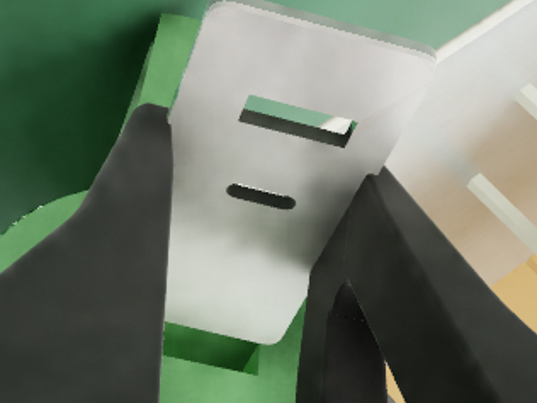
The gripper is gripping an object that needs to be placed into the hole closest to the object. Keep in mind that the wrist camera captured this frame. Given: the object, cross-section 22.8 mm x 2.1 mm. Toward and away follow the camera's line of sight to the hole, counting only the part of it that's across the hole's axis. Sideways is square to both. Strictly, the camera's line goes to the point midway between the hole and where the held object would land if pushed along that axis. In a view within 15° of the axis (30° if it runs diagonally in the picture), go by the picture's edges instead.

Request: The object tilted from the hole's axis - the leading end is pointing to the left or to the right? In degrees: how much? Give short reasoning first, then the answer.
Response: Leading end at (190, 320)
50 mm back along its center line: (326, 31)
If it were straight, that would be at (334, 29)
The difference has a component of 6.3 px to the left
At about 10.63 px/mm, that's 6.3 / 10.63 = 0.6 mm
Its tail end leans asin(0.6 / 50) = 1° that way, so its leading end points to the right
Answer: 1° right

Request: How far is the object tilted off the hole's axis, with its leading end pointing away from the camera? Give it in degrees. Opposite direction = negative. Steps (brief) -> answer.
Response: Leading end at (190, 320)
50 mm back along its center line: (326, 31)
If it were straight, that would be at (334, 29)
The difference has a component of 5.0 px nearer to the camera
At about 6.67 px/mm, that's 5.0 / 6.67 = 0.7 mm
Its tail end leans asin(0.7 / 50) = 1° that way, so its leading end points further from the camera
Answer: 1

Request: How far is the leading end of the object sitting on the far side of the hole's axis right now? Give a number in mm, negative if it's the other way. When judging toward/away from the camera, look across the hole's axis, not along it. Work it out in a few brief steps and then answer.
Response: Leading end at (190, 320), hole at (161, 337)
Gap along the axis ≈ 2.7 mm
Pushed straight in, it lands at (184, 332)
Its miss has a component of 15.1 px further from the camera
Scale that way ≈ 6.33 px/mm
Offset = 15.1 / 6.33 = 2.4 mm
Answer: 2.4

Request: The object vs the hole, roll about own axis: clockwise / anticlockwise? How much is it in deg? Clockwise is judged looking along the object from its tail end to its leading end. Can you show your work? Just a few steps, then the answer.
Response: Across its leading end, its midline runs from (102, 300) to (276, 340)
Matched to the hole, that would run from (102, 301) to (276, 338)
So it's rolled about 1° clockwise
Answer: 1° clockwise

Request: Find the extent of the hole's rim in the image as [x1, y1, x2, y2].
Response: [58, 299, 259, 375]

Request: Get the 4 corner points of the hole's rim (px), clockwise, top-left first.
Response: (63, 299), (259, 342), (258, 375), (58, 332)

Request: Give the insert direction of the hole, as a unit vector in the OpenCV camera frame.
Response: [-0.25, 0.58, 0.78]

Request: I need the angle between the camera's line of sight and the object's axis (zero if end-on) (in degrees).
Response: 37

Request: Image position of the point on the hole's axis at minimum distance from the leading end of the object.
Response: (166, 325)

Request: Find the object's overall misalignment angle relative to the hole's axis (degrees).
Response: 1

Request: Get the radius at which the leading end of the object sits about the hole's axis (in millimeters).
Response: 3.3
